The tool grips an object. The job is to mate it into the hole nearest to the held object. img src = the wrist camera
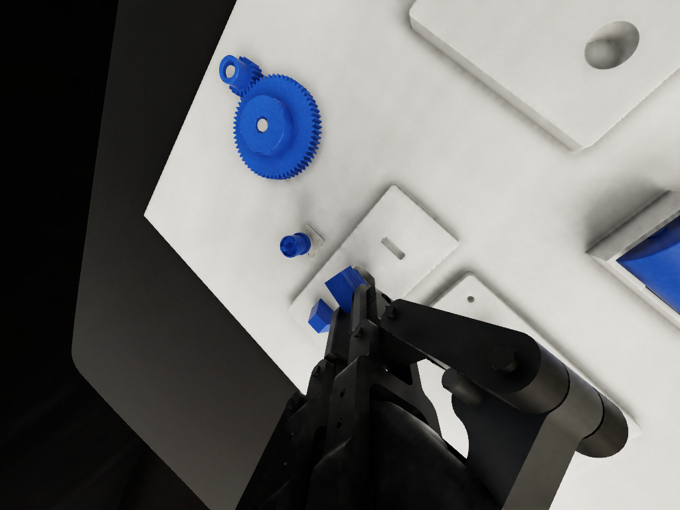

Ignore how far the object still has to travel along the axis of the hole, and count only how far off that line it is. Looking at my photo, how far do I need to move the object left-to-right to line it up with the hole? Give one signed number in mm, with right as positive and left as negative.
+2 mm

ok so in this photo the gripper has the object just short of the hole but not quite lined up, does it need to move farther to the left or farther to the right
farther to the right

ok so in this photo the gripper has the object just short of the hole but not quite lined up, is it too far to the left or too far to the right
too far to the left

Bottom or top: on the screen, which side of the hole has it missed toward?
bottom

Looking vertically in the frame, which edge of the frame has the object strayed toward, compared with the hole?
The bottom edge
